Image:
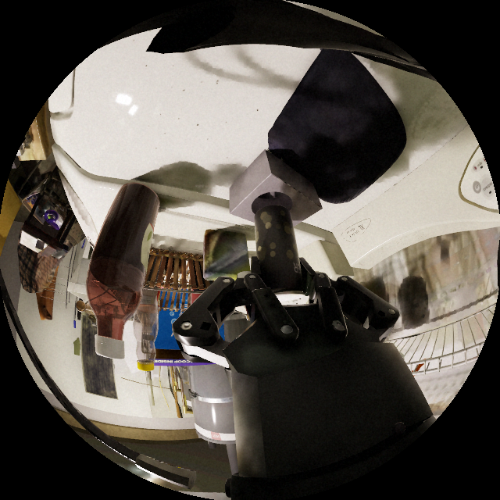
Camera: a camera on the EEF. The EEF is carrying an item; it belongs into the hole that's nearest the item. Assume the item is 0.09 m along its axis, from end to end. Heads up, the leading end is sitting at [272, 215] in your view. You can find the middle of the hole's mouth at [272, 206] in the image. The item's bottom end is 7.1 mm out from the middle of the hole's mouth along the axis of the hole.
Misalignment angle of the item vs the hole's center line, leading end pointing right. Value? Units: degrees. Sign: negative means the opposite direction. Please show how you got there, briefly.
Leading end at [272, 215]
50 mm back along its center line: [278, 257]
If it were straight, that would be at [279, 257]
The difference has a component of 0.8 px left
At about 1.03 px/mm, that's 0.8 / 1.03 = 0.8 mm
Its rear end leans asin(0.8 / 50) = 1° that way, so its leading end points right
So: 1
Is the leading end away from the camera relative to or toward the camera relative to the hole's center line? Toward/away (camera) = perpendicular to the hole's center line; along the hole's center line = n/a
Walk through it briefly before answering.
Leading end at [272, 215], hole at [272, 206]
Gap along the axis ≈ 7.1 mm
Pushed straight in, it lands at [271, 210]
Its miss has a component of 3.8 px away from the camera
Scale that way ≈ 0.56 px/mm
Offset = 3.8 / 0.56 = 6.8 mm
So: Away
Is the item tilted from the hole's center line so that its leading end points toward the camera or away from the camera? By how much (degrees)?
Toward, 1 degree
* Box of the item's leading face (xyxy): [254, 203, 289, 225]
